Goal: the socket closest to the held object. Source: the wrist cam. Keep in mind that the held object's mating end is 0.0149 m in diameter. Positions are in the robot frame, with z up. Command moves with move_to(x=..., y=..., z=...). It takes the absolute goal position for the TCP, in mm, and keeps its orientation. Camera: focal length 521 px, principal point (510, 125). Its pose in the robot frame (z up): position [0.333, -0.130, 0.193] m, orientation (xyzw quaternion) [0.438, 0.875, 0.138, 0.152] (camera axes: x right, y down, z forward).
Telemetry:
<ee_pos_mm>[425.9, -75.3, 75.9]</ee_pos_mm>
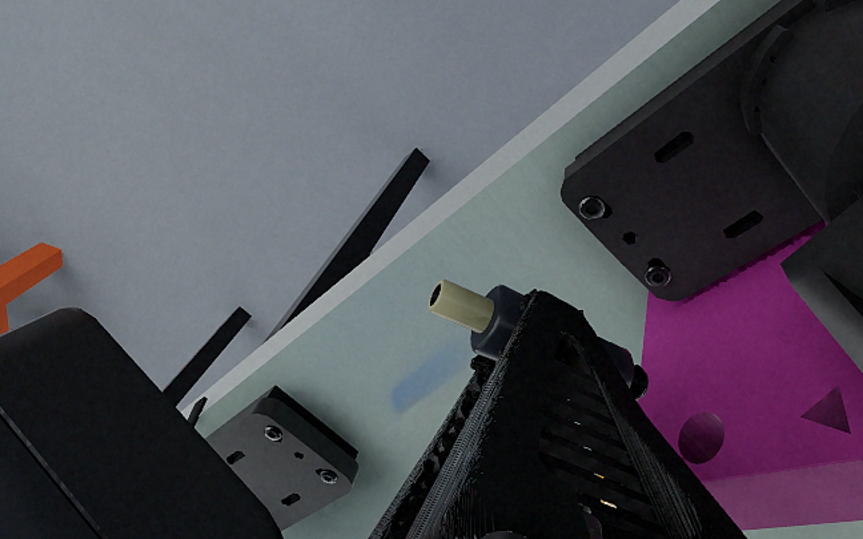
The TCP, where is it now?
[425.9, -75.3, 75.9]
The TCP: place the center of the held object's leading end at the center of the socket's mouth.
move_to(x=430.8, y=-47.3, z=74.3)
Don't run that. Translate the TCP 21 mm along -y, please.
move_to(x=425.9, y=-96.3, z=75.9)
